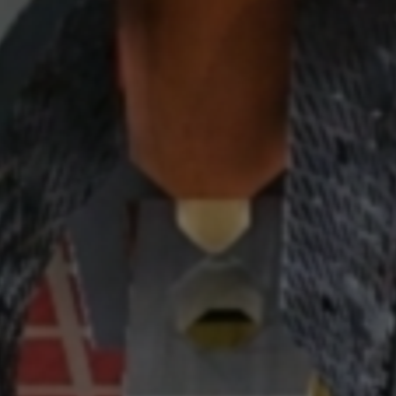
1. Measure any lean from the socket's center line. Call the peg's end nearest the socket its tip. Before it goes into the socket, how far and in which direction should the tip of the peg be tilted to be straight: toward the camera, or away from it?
3.4° toward the camera

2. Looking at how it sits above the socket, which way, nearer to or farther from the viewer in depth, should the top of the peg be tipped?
Away from the viewer

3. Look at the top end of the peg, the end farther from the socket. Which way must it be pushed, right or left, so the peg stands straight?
Left

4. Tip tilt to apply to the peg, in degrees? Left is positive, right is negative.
-3.2°

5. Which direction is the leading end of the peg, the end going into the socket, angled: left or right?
left

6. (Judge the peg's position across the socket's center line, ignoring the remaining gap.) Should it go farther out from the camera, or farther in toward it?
Farther in toward the camera, 2.8 mm.

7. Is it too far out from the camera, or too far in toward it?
Too far out from the camera, 2.8 mm.
